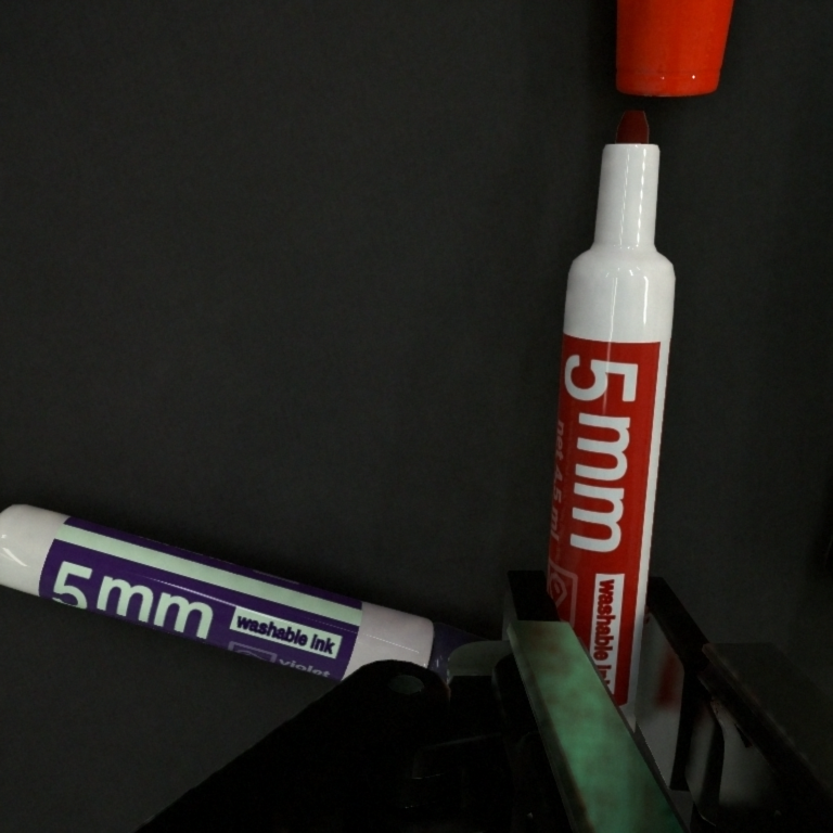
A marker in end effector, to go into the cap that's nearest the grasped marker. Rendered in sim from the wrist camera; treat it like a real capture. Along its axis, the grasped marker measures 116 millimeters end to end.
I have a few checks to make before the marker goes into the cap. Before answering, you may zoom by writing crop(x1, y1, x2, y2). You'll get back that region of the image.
crop(440, 0, 730, 290)
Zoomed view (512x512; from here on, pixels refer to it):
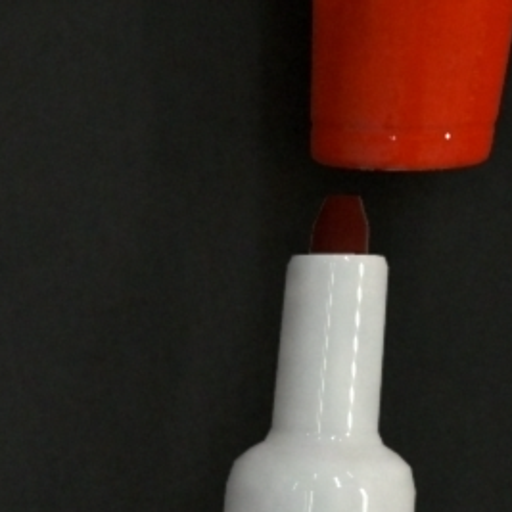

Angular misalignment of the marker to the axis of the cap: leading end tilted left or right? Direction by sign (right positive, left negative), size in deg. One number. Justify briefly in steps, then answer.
Leading end at x=342, y=196
20 mm back along its center line: x=324, y=427
If it were straight, that would be at x=324, y=419
The difference has a component of 2.0 px right
At about 11.06 px/mm, that's 2.0 / 11.06 = 0.2 mm
Its rear end leans asin(0.2 / 20) = 1° that way, so its leading end points left
=> -1

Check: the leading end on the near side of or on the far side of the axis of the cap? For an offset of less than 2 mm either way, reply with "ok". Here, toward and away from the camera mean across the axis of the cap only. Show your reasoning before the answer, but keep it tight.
Leading end at x=342, y=196, cap at x=398, y=159
Gap along the axis ≈ 2.4 mm
Pushed straight in, it lands at x=345, y=168
Its miss has a component of 8.4 px to the near side
Scale that way ≈ 1.41 px/mm
Offset = 8.4 / 1.41 = 6.0 mm
=> near side

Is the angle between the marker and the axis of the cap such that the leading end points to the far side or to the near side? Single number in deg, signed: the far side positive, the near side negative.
13
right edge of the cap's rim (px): x=477, y=160
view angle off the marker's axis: 85°
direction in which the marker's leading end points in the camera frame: [0.02, -0.97, -0.25]
